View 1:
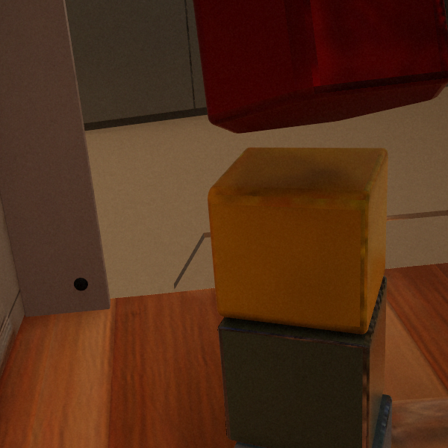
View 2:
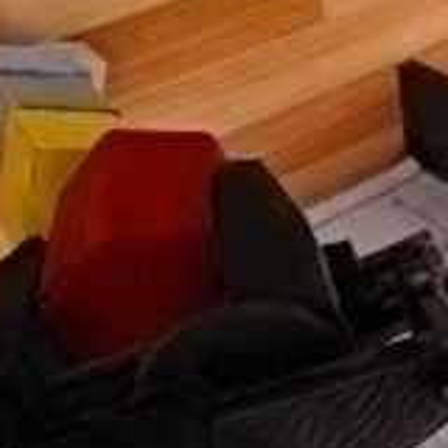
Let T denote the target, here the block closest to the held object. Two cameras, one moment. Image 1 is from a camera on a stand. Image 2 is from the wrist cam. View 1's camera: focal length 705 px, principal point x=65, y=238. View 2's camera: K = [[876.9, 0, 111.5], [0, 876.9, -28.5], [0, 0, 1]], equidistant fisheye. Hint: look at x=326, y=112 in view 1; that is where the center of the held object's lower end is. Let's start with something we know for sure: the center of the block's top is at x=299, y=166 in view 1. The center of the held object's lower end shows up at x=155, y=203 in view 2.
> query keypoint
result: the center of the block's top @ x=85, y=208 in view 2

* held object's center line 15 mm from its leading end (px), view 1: x=315, y=26
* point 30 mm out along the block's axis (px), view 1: x=294, y=11
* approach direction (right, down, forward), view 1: [0.16, 0.91, 0.39]
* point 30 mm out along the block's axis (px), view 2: x=128, y=267
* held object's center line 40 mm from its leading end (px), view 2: x=153, y=317
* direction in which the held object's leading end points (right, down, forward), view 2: [0.05, -0.28, 0.96]
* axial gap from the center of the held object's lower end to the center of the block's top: 14.0 mm
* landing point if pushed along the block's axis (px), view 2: x=134, y=180
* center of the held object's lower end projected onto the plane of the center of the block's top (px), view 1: x=327, y=187

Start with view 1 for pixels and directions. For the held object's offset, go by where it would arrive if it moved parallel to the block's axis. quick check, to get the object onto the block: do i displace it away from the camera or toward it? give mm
away from the camera, 12.2 mm

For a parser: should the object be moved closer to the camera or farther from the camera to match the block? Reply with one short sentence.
It should be moved farther from the camera.

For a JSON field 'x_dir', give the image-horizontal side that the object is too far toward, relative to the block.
right

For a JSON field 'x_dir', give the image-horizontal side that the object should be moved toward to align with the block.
left

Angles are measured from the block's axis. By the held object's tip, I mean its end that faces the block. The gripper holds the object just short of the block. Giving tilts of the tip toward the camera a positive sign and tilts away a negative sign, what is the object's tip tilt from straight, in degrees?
+22°

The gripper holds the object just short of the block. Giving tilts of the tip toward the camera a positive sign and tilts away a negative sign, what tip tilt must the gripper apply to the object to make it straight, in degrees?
-22°
